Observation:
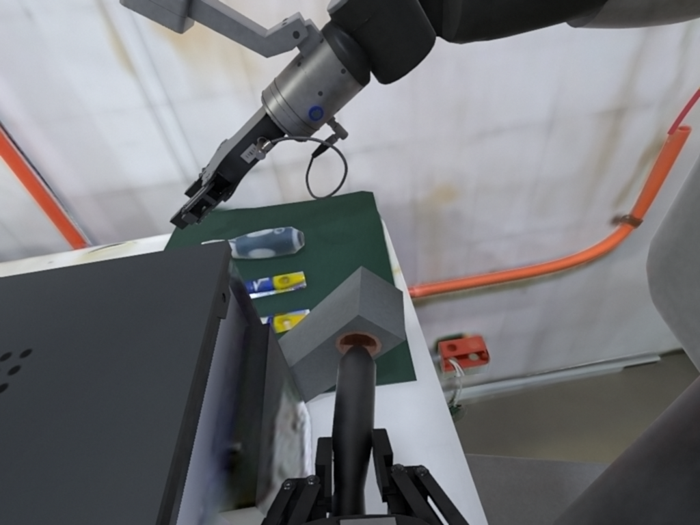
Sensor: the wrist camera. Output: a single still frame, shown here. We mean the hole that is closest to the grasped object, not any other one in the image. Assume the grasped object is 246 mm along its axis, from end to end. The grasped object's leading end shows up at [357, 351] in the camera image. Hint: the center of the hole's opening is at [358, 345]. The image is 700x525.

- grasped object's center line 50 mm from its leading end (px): [353, 430]
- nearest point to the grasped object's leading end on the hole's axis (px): [358, 347]
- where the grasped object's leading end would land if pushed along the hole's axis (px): [358, 350]
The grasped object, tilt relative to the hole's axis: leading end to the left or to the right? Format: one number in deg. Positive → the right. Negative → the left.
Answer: 0
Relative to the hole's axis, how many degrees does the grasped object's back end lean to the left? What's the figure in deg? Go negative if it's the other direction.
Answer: 0
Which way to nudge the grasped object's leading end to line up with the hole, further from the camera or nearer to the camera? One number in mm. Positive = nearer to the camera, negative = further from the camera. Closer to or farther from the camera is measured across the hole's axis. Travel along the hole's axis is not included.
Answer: 5.4
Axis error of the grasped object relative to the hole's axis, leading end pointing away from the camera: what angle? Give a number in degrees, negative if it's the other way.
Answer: 0
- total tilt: 0°
